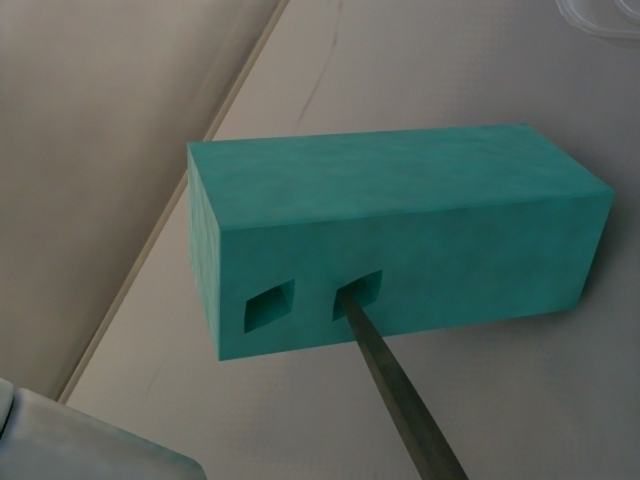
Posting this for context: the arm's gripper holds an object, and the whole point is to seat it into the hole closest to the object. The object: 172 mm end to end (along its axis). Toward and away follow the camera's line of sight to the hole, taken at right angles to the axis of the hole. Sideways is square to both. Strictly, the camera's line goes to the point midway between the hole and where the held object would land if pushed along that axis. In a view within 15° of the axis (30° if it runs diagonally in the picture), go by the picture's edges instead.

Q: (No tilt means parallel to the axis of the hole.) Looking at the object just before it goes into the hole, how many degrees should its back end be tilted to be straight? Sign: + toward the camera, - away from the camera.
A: +5°

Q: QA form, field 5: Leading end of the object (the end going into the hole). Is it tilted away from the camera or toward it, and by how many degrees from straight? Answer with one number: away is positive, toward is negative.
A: -5°

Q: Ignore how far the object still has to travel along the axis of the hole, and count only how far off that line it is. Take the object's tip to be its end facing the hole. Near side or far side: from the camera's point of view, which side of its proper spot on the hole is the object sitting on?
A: Near side

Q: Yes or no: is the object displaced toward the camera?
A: Yes
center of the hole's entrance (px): (357, 295)
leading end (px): (342, 292)
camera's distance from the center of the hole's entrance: 13.8 cm
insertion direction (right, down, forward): [-0.30, -0.53, 0.79]
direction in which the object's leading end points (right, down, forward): [-0.33, -0.59, 0.74]
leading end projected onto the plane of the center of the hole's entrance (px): (340, 289)
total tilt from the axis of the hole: 5°
